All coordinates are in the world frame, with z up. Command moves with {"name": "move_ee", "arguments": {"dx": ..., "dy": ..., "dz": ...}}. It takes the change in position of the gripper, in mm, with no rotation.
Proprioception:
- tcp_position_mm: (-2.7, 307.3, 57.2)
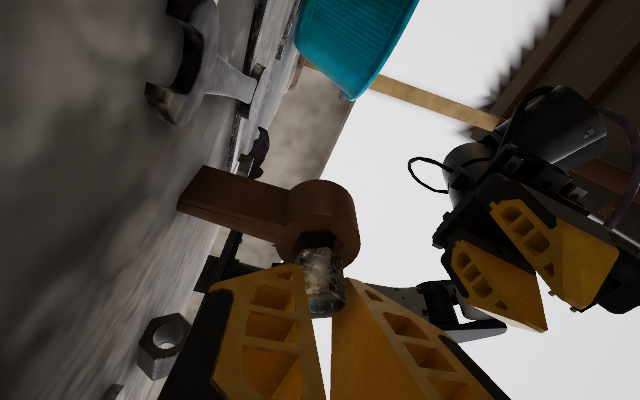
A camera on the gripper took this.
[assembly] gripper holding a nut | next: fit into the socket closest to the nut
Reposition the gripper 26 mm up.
{"name": "move_ee", "arguments": {"dx": 0.0, "dy": 0.0, "dz": 26.0}}
